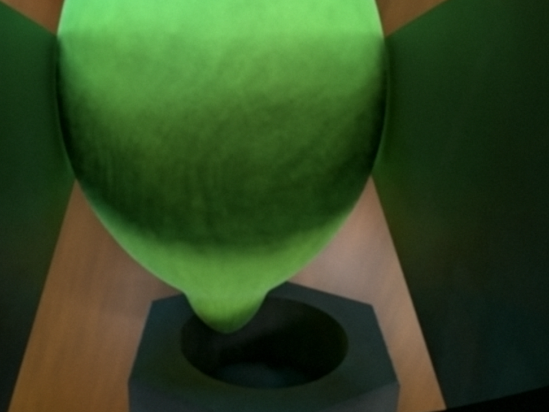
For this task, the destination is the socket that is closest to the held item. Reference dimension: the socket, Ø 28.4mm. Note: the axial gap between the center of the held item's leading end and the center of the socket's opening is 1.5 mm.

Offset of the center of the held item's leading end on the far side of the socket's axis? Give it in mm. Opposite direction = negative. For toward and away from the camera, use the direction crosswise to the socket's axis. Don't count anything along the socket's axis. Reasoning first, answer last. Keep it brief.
Leading end at [226, 330], socket at [264, 337]
Gap along the axis ≈ 1.5 mm
Pushed straight in, it lands at [226, 338]
Its miss has a component of 2.1 px to the near side
Scale that way ≈ 3.24 px/mm
Offset = 2.1 / 3.24 = 0.6 mm
Answer: -0.6

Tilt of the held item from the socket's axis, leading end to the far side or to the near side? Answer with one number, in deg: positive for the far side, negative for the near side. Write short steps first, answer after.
Leading end at [226, 330]
50 mm back along its center line: [222, 16]
If it were straight, that would be at [231, 17]
The difference has a component of 1.7 px to the far side
At about 0.7 px/mm, that's 1.7 / 0.7 = 2.4 mm
Its tail end leans asin(2.4 / 50) = 3° that way, so its leading end points to the near side
Answer: -3

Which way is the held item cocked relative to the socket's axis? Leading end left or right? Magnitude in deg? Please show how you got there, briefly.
Leading end at [226, 330]
50 mm back along its center line: [222, 16]
If it were straight, that would be at [231, 17]
The difference has a component of 9.6 px left
At about 7.16 px/mm, that's 9.6 / 7.16 = 1.3 mm
Its tail end leans asin(1.3 / 50) = 1° that way, so its leading end points right
Answer: right, 1°

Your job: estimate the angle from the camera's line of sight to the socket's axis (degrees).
58°
